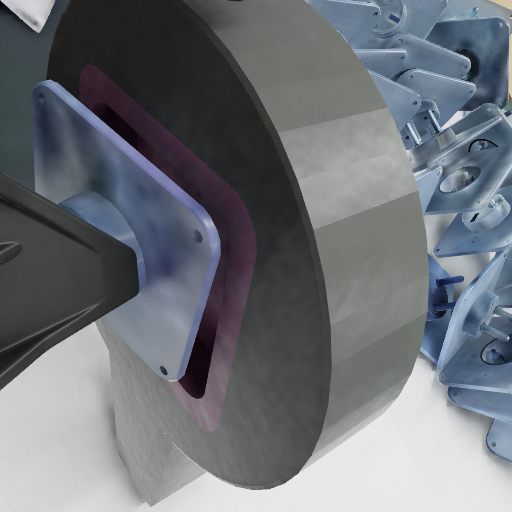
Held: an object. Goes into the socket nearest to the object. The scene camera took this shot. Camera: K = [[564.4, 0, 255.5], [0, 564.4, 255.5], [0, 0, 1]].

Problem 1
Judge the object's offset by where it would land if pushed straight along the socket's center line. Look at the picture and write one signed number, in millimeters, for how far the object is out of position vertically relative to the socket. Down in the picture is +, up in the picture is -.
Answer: -6.1 mm
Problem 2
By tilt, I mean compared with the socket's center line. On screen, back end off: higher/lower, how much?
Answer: Lower, 9°
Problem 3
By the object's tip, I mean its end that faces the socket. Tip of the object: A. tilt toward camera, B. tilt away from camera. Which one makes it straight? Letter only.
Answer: A
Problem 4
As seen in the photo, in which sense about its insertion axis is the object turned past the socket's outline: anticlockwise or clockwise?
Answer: clockwise
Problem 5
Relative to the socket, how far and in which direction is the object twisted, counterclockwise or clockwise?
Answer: It's twisted 8° clockwise.
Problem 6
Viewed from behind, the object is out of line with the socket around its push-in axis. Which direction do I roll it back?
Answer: Counterclockwise
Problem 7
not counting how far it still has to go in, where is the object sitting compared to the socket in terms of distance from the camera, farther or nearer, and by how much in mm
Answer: nearer, 6.6 mm
